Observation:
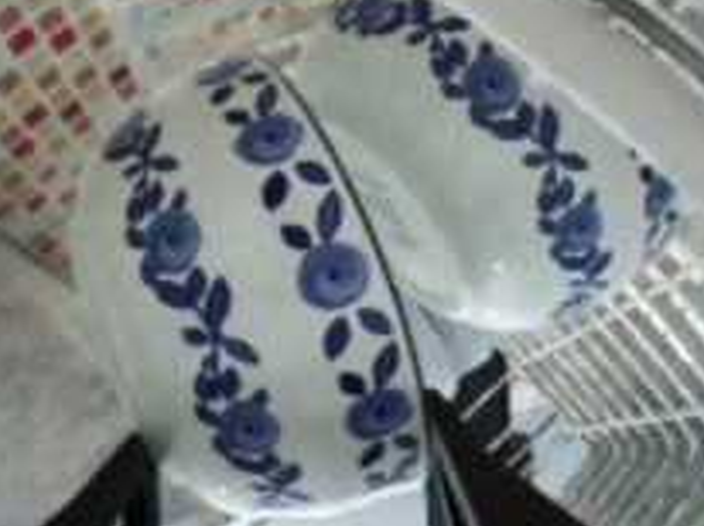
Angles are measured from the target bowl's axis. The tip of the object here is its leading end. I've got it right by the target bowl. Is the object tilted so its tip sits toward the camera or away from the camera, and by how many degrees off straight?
Tip away from the camera, 3°
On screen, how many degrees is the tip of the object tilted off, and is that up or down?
17°, down
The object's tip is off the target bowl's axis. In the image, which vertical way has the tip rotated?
Down
